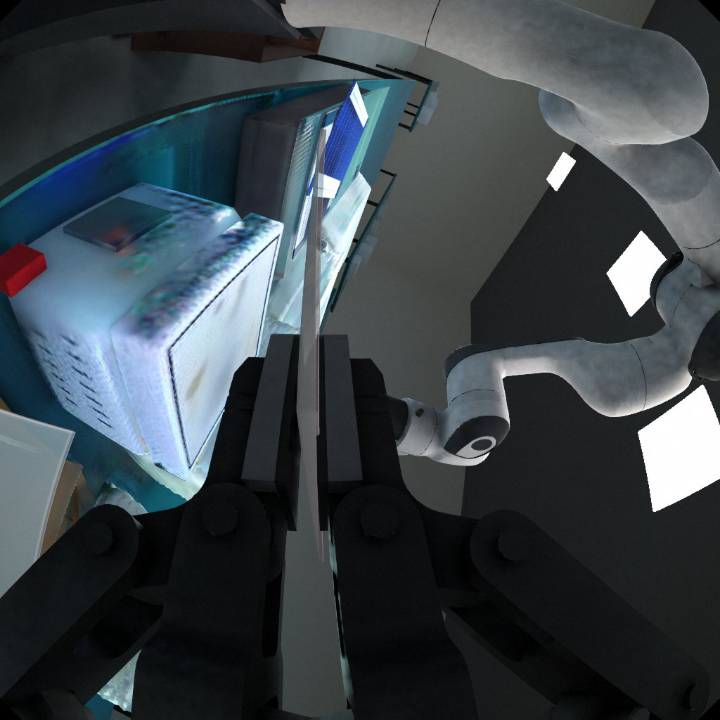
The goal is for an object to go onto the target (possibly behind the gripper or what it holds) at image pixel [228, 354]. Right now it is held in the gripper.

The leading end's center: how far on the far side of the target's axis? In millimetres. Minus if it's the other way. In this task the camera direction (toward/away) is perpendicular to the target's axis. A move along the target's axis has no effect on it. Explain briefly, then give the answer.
Leading end at (313, 384), target at (228, 354)
Gap along the axis ≈ 56.6 mm
Pushed straight on, it lands at (222, 346)
Its miss has a component of 8.5 px to the near side
Scale that way ≈ 0.49 px/mm
Offset = 8.5 / 0.49 = 17.3 mm
So: -17.3

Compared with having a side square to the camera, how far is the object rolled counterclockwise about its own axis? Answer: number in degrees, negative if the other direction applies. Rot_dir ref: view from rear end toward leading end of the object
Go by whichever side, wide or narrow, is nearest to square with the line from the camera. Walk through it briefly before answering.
Across its leading end, its midline runs from (315, 540) to (315, 287)
Square to the camera, that would run from (316, 527) to (315, 240)
So it's rolled about 35° clockwise
So: -35

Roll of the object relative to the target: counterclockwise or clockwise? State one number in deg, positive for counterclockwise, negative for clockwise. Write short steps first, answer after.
Across its leading end, its midline runs from (315, 540) to (315, 287)
Matched to the target, that would run from (314, 536) to (315, 296)
So it's rolled about 6° counterclockwise
So: +6

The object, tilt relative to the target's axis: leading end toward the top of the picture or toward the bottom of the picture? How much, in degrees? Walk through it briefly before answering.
Leading end at (313, 384)
10 mm back along its center line: (331, 384)
If it were straight, that would be at (330, 390)
The difference has a component of 6.7 px toward the top of the picture
At about 1.81 px/mm, that's 6.7 / 1.81 = 3.7 mm
Its rear end leans asin(3.7 / 10) = 22° that way, so its leading end points toward the bottom of the picture
So: 22° down
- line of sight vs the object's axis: 89°
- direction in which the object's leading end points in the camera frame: [-0.99, 0.00, -0.12]
